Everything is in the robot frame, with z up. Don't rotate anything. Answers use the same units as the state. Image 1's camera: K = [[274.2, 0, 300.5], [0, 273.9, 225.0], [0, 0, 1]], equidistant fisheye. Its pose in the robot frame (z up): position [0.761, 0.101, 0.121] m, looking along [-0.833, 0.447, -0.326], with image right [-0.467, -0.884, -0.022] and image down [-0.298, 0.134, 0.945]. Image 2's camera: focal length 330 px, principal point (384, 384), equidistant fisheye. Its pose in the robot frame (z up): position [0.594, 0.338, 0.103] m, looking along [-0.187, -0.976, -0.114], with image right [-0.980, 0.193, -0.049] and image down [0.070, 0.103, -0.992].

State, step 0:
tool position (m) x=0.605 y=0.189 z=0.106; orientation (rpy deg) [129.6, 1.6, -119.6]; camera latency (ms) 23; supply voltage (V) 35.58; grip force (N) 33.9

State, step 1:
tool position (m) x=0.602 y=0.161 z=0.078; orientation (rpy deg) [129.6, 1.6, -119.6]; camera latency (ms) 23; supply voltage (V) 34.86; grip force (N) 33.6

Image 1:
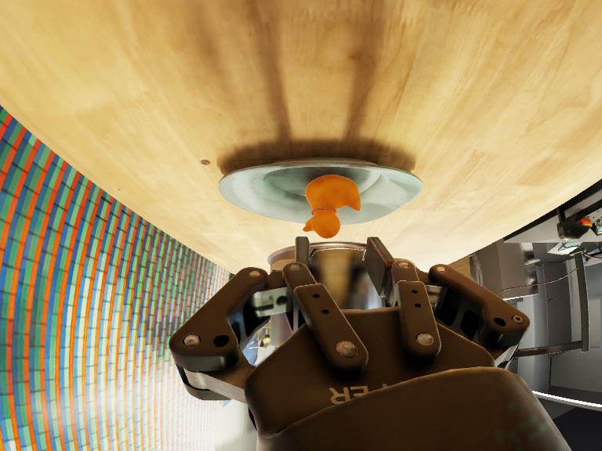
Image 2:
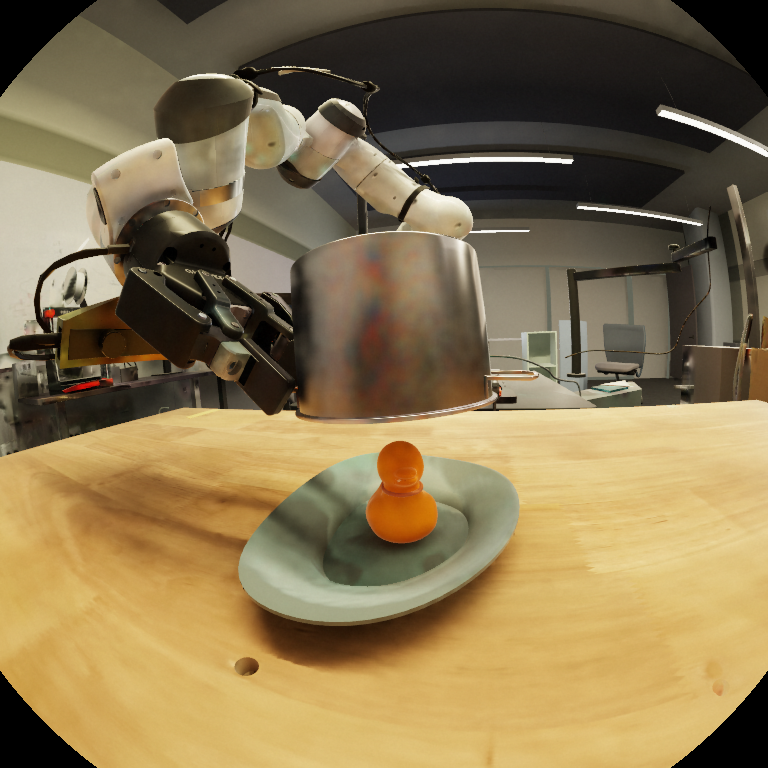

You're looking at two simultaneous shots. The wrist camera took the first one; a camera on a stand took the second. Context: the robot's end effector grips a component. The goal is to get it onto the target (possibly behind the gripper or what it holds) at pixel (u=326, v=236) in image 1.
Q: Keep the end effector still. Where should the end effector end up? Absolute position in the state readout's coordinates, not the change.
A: x=0.602 y=0.161 z=0.078
